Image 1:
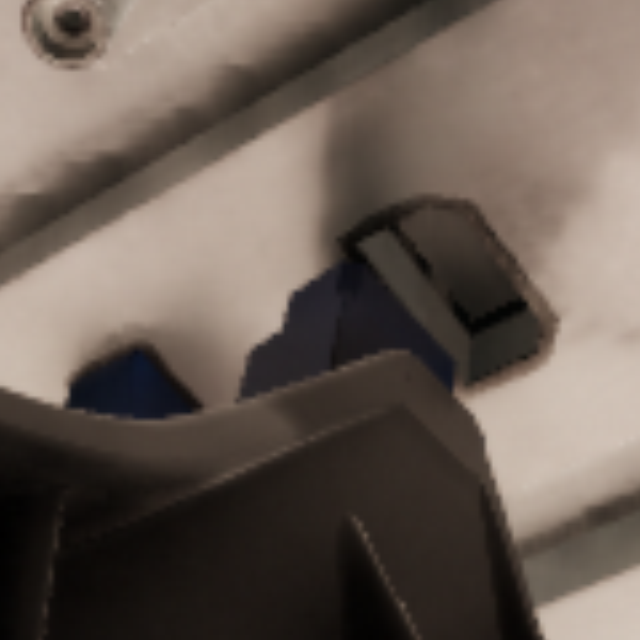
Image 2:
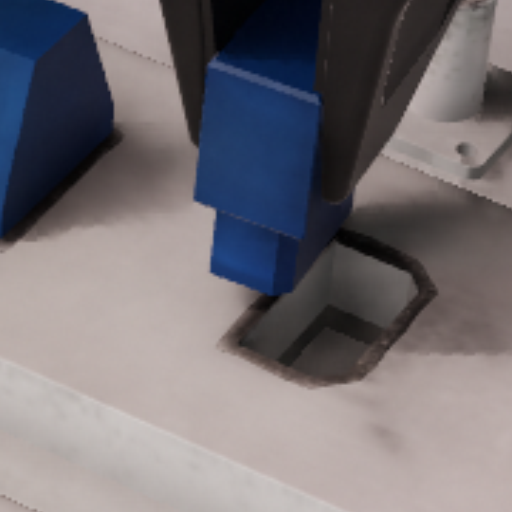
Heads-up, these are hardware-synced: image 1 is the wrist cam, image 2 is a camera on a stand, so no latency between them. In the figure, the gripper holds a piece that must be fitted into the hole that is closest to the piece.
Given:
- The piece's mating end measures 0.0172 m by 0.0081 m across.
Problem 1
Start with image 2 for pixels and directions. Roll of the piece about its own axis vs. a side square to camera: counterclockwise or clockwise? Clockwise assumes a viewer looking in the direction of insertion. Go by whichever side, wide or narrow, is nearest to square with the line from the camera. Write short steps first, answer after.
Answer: Across its leading end, its midline runs from (246, 223) to (322, 251)
Square to the camera, that would run from (242, 232) to (325, 242)
So it's rolled about 20° clockwise
So: clockwise
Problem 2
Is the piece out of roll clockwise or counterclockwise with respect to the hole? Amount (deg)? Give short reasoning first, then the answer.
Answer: Across its leading end, its midline runs from (246, 223) to (322, 251)
Matched to the hole, that would run from (247, 221) to (320, 253)
So it's rolled about 5° counterclockwise
So: 5° counterclockwise
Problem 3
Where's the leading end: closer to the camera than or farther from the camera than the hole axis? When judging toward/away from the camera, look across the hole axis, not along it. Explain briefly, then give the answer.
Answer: Image 2: leading end at (284, 237), hole at (335, 310)
Image 1: leading end at (378, 333), hole at (457, 294)
Let g be the gap along the axis, d the offset away from image 2's camera, and s the offset to the right in image 2
s ≈ -5.9 mm
In image 2 it looks 6.3 mm out along the axis: 0.77 g + 0.64 d + 0.01 s = 6.3
In image 1 it looks -7.3 mm across the axis (right is positive): -0.88 d + 0.48 s = -7.3
Solving: g = 4.0 mm, d = 5.1 mm
So: farther
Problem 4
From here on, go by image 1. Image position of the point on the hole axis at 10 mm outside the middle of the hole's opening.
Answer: (452, 355)
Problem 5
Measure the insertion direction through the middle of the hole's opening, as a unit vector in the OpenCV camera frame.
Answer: [0.12, -0.48, 0.87]
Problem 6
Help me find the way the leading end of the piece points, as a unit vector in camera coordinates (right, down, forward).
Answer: [0.11, -0.48, 0.87]
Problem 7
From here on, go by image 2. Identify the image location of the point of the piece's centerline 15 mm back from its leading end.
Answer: (299, 115)
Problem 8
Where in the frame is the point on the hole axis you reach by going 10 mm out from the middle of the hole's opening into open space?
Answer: (346, 230)
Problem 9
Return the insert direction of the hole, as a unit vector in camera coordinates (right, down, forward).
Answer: [-0.13, 0.79, 0.60]
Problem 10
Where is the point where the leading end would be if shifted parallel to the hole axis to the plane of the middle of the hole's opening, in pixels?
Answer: (280, 269)
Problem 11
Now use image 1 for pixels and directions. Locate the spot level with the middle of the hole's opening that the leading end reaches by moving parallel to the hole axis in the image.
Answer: (382, 310)
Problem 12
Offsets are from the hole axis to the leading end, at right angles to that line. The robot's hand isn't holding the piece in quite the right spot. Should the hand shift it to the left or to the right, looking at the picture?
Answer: It should shift it to the right.
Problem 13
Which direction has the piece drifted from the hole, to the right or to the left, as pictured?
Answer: It has drifted to the left.
